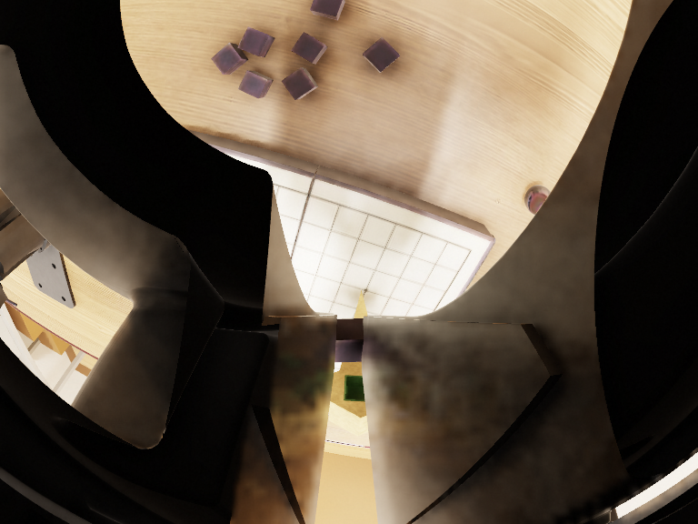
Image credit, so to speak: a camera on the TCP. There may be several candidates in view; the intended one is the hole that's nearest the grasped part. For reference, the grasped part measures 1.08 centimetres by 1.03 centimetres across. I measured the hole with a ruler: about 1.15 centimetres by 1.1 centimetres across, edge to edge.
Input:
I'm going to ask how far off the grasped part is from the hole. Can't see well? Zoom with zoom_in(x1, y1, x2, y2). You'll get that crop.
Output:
zoom_in(270, 320, 390, 440)
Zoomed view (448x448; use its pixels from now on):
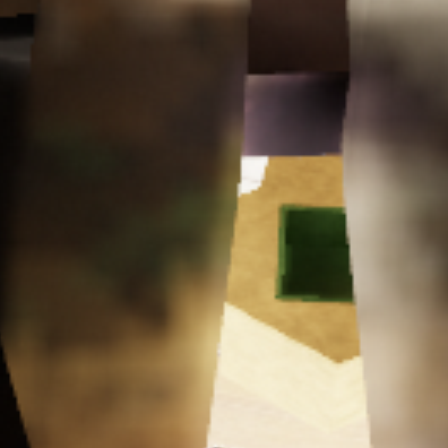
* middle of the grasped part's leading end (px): (289, 116)
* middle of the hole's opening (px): (340, 253)
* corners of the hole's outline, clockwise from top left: (286, 209), (394, 214), (397, 299), (282, 295)
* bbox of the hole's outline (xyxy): [282, 209, 397, 299]
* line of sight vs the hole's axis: 35°
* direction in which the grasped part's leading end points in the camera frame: [-0.06, 0.85, 0.52]
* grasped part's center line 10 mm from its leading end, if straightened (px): (295, 43)
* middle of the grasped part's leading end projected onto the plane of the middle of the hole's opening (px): (281, 220)

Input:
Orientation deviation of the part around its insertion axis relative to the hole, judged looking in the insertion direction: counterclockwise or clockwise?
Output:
counterclockwise

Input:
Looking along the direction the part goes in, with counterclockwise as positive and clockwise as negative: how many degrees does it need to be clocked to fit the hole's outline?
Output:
-7°

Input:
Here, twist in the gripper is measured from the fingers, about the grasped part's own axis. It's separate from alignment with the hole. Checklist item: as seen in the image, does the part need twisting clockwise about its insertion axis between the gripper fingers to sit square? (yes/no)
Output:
Yes

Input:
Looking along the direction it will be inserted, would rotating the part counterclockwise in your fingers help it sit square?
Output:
No

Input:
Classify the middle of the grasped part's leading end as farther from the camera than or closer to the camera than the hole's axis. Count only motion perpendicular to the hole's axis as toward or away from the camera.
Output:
farther

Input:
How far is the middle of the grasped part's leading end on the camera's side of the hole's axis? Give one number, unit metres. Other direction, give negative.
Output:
-0.004

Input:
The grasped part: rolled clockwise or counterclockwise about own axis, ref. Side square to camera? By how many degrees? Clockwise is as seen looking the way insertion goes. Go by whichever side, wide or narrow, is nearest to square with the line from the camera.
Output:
9° counterclockwise
